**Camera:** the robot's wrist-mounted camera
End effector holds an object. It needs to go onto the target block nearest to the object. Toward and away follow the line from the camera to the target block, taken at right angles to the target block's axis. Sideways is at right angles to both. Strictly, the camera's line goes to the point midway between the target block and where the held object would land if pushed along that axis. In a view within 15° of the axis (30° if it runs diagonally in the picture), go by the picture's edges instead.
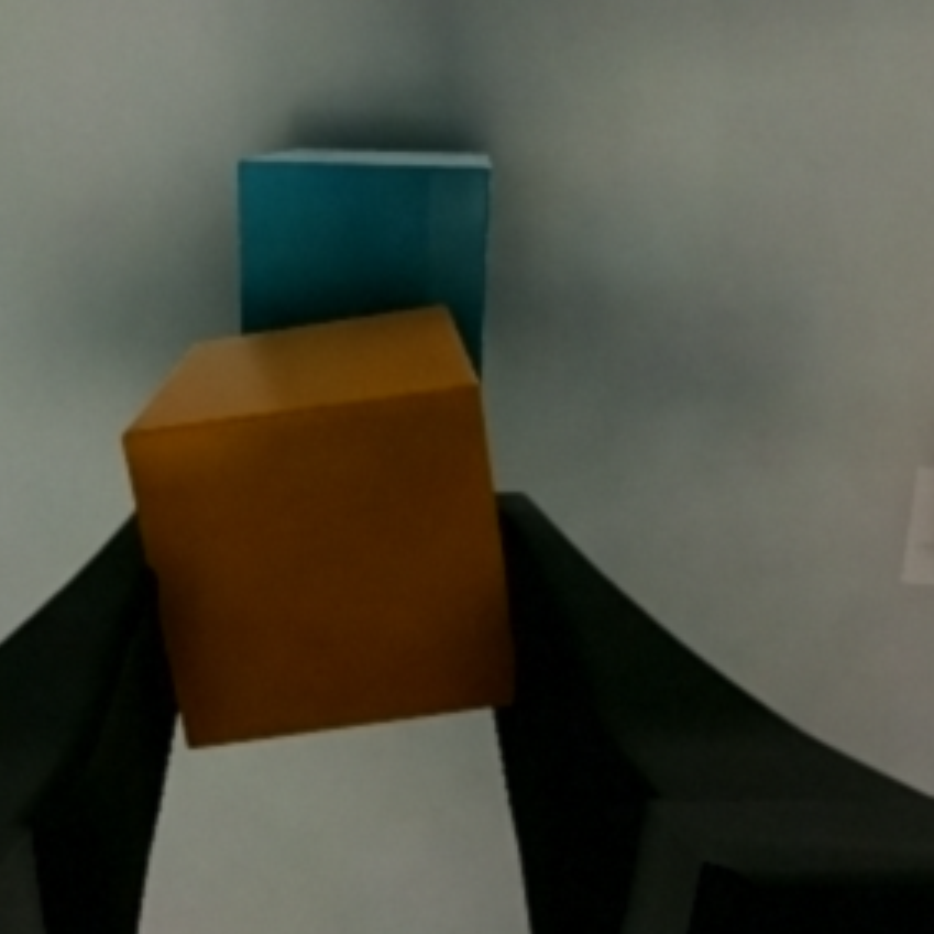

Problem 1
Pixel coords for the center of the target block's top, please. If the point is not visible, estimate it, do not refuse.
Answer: (359, 288)
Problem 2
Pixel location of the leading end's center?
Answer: (338, 442)
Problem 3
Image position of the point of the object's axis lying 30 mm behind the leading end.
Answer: (330, 533)
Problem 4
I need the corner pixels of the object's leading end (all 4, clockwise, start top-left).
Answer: (192, 340), (446, 303), (478, 540), (237, 573)
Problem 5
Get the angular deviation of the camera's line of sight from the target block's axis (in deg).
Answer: 15°
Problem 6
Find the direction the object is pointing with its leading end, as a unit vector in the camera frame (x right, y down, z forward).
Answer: [-0.01, -0.17, 0.98]
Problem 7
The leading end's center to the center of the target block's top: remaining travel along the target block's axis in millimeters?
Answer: Can't tell exactly when looking along the axis: probably 0 to 10 mm. A look from the side would settle it.
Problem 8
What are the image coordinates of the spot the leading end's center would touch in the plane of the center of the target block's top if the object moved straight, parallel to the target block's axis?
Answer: (344, 428)
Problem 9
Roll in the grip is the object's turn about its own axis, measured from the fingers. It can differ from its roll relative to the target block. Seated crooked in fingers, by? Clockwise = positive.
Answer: -10°
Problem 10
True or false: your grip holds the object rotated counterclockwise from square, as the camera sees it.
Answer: True
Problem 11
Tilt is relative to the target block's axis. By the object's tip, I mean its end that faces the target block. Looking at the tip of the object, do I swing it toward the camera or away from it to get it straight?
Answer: Toward
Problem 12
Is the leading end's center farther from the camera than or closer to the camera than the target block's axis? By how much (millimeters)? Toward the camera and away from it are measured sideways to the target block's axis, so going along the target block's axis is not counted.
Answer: Farther, 22.7 mm
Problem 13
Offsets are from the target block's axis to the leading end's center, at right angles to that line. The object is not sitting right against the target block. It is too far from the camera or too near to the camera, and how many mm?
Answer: Too far from the camera, by 22.7 mm.
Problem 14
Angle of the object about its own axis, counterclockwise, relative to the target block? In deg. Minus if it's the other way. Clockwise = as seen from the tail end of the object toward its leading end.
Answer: 9
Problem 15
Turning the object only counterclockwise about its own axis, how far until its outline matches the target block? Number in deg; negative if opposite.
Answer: -9
